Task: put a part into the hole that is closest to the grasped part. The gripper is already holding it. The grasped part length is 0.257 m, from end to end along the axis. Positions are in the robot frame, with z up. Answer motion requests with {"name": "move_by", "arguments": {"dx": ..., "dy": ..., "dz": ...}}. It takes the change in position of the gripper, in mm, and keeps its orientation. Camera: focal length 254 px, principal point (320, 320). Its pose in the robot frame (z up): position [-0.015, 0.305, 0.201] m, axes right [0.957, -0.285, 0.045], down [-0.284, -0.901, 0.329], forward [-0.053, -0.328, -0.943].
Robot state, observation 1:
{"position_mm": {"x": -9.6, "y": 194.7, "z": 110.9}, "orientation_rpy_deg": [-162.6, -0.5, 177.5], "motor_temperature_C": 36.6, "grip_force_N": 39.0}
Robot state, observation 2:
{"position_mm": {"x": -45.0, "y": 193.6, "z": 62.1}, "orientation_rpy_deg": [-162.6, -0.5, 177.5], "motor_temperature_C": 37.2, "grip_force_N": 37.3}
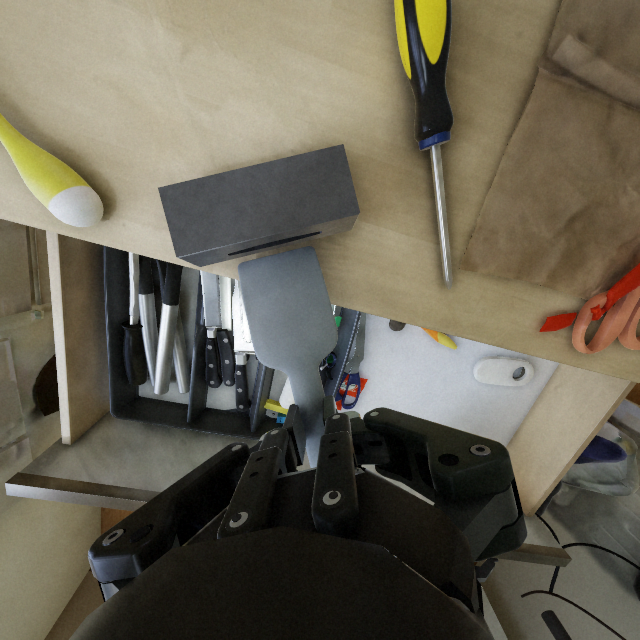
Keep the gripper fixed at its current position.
{"name": "move_by", "arguments": {"dx": 0.0, "dy": 0.0, "dz": 0.0}}
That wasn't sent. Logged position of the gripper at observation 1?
{"x": -9.6, "y": 194.7, "z": 110.9}
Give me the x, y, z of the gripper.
{"x": -45.0, "y": 193.6, "z": 62.1}
